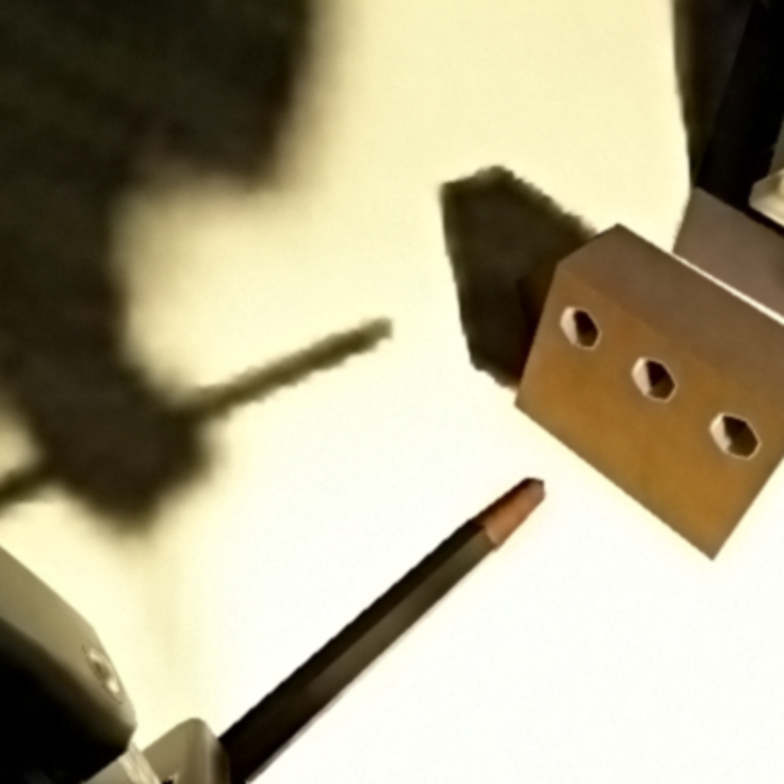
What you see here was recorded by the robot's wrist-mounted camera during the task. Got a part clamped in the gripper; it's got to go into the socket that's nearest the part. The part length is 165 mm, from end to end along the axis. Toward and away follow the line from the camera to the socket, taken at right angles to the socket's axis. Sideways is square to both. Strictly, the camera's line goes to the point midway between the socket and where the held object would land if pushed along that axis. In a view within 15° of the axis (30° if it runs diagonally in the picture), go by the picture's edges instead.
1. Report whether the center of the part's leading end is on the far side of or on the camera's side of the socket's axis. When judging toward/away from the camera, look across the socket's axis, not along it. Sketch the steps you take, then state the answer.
Leading end at [544, 480], socket at [653, 379]
Gap along the axis ≈ 34.6 mm
Pushed straight in, it lands at [643, 389]
Its miss has a component of 13.9 px away from the camera
Scale that way ≈ 3.41 px/mm
Offset = 13.9 / 3.41 = 4.1 mm
Answer: far side
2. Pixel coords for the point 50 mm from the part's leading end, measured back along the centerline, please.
[339, 665]
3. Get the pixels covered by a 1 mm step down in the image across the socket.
5.0
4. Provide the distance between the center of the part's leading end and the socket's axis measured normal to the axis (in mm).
4.1 mm
